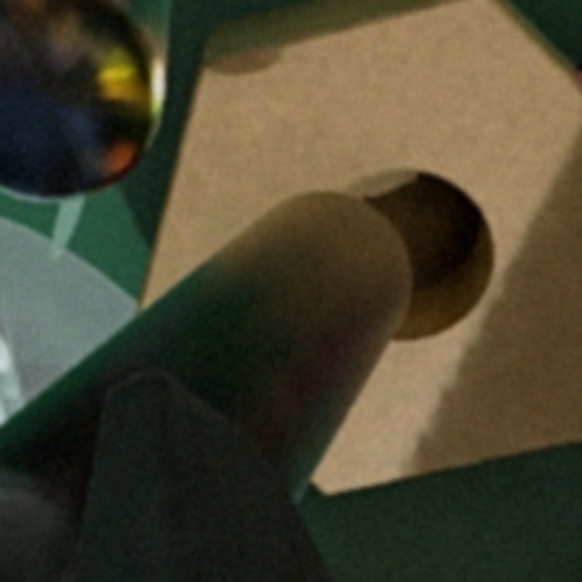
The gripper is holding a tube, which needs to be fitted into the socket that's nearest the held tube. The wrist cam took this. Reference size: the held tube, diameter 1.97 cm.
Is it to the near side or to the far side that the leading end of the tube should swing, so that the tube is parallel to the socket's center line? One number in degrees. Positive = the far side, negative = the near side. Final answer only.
-9.0

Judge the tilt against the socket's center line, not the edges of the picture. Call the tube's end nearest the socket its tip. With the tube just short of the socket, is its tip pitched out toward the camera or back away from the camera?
Back away from the camera

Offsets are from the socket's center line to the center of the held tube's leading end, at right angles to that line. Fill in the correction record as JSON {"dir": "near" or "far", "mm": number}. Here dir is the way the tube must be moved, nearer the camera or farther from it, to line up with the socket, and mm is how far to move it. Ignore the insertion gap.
{"dir": "far", "mm": 8.4}

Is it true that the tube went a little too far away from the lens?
No

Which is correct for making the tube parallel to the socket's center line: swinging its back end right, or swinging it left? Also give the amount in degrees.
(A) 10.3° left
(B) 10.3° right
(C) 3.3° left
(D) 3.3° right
B
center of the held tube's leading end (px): (326, 275)
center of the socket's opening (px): (400, 256)
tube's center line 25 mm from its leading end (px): (279, 329)
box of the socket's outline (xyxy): [309, 169, 493, 341]
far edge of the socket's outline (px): (407, 341)
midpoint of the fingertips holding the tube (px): (40, 474)
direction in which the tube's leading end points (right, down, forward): [0.29, -0.14, 0.95]
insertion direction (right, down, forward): [0.10, -0.28, 0.95]
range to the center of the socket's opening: 20.9 cm
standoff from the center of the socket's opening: 26.8 mm
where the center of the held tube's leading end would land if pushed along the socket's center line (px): (325, 201)
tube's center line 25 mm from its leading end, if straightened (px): (327, 365)
